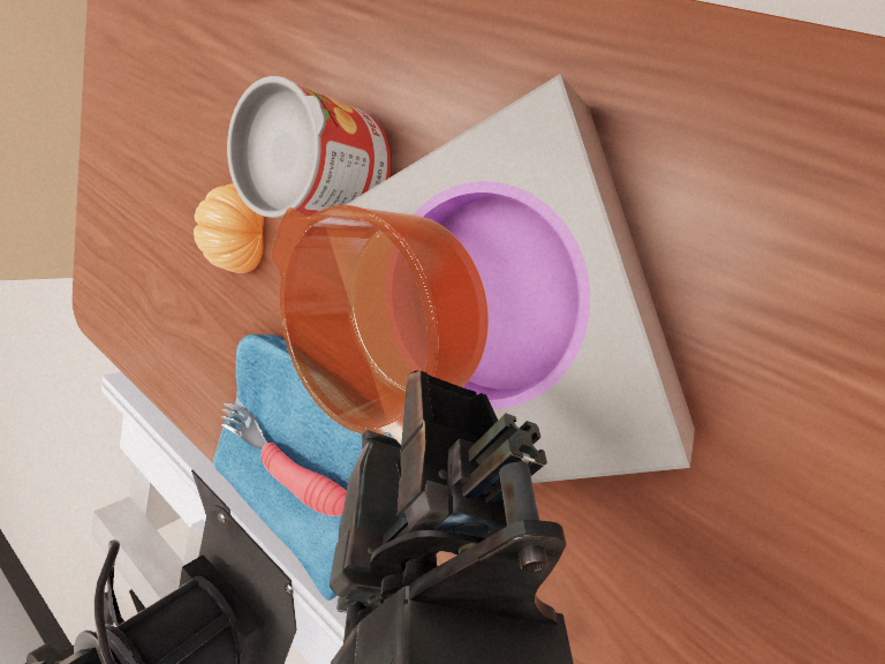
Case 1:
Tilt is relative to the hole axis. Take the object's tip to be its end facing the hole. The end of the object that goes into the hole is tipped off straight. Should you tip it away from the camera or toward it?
away
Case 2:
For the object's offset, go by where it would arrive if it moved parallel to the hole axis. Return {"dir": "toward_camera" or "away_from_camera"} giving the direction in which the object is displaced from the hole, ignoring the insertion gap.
{"dir": "away_from_camera"}
